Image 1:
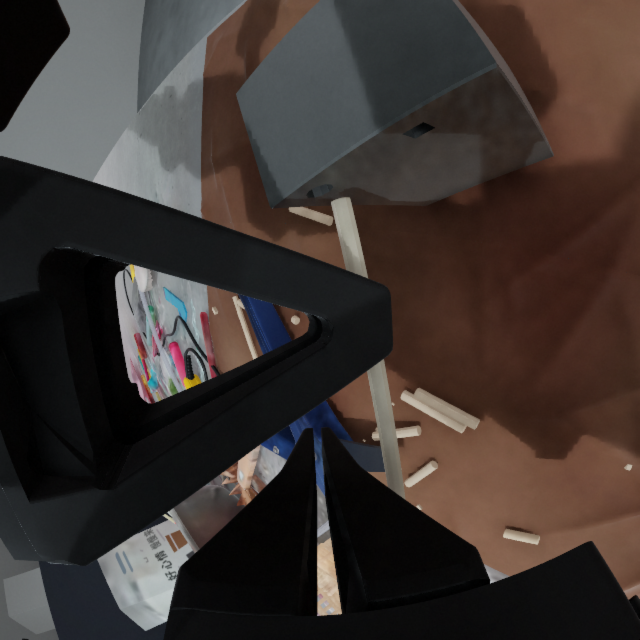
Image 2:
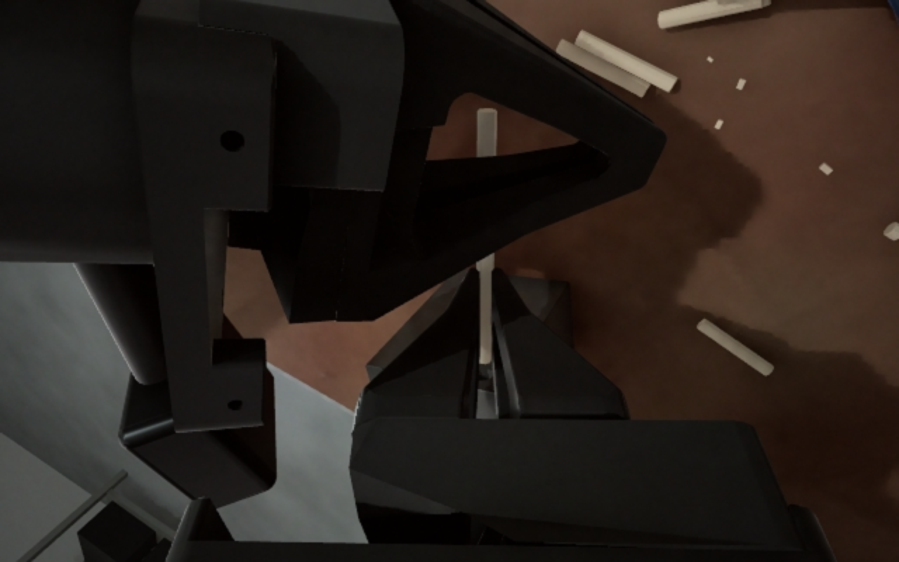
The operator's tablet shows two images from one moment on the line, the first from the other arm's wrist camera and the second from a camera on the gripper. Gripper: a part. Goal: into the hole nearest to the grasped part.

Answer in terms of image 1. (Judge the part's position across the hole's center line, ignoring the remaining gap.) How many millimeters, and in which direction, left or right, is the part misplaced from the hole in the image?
3.5 mm, right
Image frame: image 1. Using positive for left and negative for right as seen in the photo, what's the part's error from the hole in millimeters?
-3.5 mm
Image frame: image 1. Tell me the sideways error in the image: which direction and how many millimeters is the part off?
Right, 3.5 mm
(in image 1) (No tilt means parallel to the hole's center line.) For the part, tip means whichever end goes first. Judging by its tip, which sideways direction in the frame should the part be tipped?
Left
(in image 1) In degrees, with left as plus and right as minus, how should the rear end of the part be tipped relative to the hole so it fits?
-6°
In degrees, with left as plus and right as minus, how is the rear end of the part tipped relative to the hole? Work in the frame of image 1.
+6°
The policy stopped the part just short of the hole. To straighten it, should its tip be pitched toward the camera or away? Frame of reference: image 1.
Its tip should be pitched away from the camera.
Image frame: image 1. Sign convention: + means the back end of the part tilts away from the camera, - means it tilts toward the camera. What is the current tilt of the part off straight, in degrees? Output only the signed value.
+6
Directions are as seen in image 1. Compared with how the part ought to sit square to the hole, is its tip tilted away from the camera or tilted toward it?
Toward it
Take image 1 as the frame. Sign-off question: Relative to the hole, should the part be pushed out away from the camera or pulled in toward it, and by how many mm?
In toward the camera, 2.2 mm
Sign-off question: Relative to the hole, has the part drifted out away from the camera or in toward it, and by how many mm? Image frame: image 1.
Out away from the camera, 2.2 mm
